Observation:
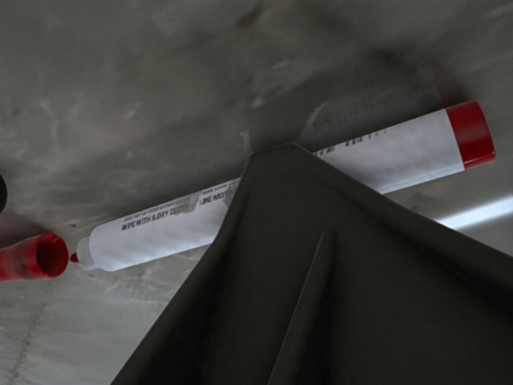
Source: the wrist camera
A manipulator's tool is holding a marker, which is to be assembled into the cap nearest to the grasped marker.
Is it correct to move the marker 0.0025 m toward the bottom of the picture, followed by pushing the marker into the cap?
Not yet. That move goes the wrong way. Swing the marker's tail end 4.3 degrees toward the bottom of the picture and 3.6 degrees further from the camera, pivoting on its leading end. Move the marker 0.0025 m toward the top of the picture. Then guide it straight in.

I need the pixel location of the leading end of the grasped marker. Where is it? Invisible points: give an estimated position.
[70, 259]

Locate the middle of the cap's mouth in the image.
[52, 254]

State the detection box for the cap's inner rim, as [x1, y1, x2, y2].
[35, 234, 67, 275]

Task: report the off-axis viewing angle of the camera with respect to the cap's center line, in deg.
45.1 degrees

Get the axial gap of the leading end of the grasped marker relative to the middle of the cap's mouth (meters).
0.0069 m

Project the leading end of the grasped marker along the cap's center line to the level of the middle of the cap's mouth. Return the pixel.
[52, 263]

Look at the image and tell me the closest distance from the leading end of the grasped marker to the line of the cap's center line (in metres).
0.0025 m
